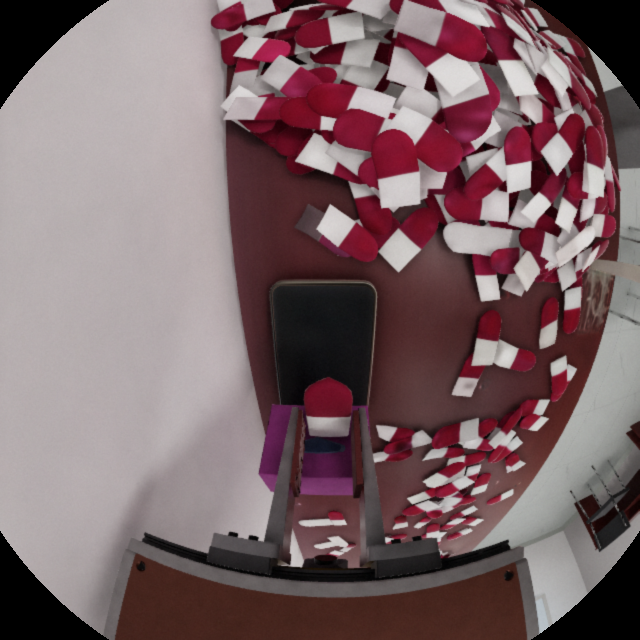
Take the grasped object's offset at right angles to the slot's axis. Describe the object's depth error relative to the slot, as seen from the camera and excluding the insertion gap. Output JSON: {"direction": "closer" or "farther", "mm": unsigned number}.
{"direction": "farther", "mm": 6}
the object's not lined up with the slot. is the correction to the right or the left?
to the left
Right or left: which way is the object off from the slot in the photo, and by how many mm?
Right, 8 mm
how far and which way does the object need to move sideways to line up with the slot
8 mm left
